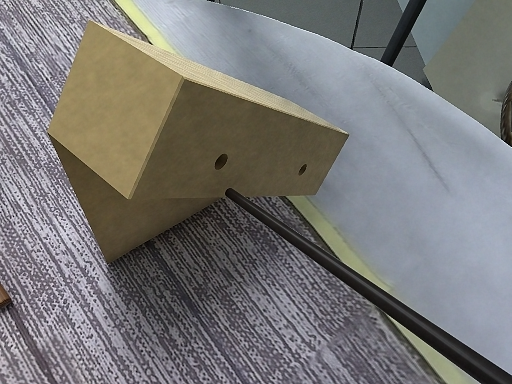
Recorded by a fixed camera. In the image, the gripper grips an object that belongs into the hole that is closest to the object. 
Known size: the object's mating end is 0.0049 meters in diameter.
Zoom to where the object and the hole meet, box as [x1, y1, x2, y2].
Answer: [180, 140, 280, 240]
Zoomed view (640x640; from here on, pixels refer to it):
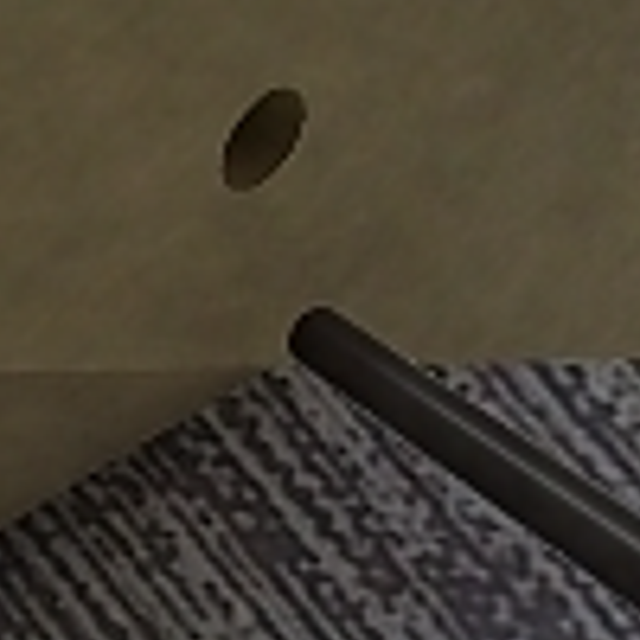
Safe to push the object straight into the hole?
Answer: Not yet. Shift the object 7.4 mm up in the image and 8.3 mm towards the camera. Then guide it straight in.
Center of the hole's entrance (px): (263, 139)
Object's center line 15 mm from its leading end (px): (501, 466)
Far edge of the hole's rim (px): (287, 157)
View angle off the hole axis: 60°
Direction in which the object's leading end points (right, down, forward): [-0.75, -0.51, 0.41]
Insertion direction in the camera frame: [-0.75, -0.52, 0.42]
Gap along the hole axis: 4.5 mm
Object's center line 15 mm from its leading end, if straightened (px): (499, 468)
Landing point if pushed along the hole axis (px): (248, 288)
